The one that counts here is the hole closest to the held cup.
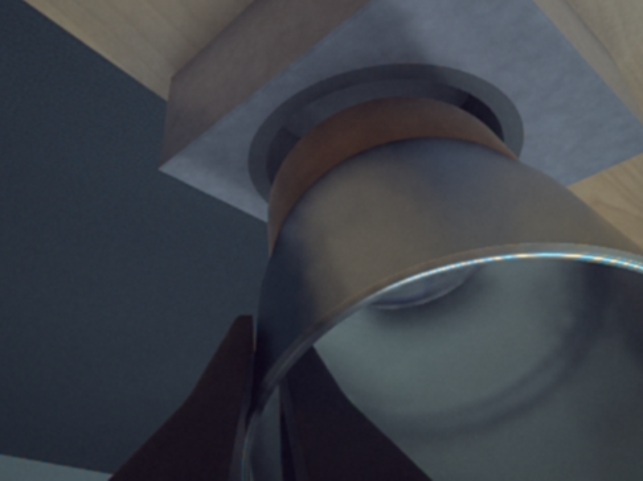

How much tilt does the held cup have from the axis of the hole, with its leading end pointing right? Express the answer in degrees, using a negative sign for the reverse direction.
-6.8
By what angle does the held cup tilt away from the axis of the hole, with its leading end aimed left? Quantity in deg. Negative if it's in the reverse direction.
+6.8
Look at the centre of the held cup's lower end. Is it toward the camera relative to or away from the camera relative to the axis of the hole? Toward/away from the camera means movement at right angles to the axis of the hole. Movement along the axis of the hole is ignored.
toward
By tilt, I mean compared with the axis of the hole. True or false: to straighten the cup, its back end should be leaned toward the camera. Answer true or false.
false
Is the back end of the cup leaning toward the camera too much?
Yes
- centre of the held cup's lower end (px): [391, 214]
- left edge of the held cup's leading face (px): [270, 238]
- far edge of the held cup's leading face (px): [414, 312]
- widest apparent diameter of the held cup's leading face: 252 px
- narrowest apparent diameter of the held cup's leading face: 216 px
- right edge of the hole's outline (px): [503, 145]
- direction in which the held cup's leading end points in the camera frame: [0.00, -0.39, 0.92]
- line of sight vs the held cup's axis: 30.4°
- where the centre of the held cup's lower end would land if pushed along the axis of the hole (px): [381, 150]
